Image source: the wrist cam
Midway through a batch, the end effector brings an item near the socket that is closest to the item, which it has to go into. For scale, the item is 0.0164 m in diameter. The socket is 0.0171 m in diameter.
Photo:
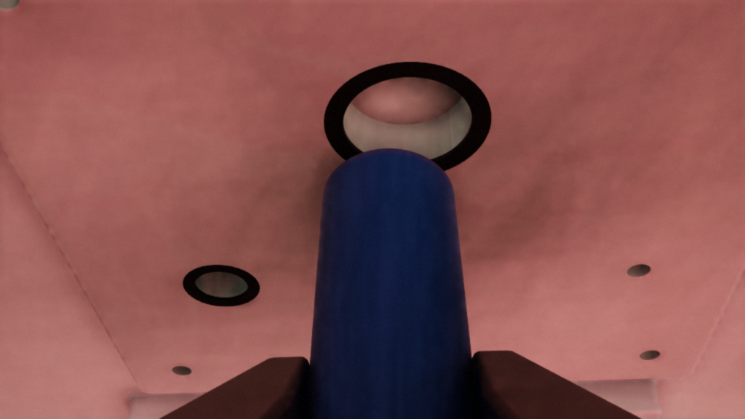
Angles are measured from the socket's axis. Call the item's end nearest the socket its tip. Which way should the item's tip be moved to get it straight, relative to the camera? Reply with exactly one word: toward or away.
toward
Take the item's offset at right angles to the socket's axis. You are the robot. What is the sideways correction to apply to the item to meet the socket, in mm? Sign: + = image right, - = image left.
+2.8 mm
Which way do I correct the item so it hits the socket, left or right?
right
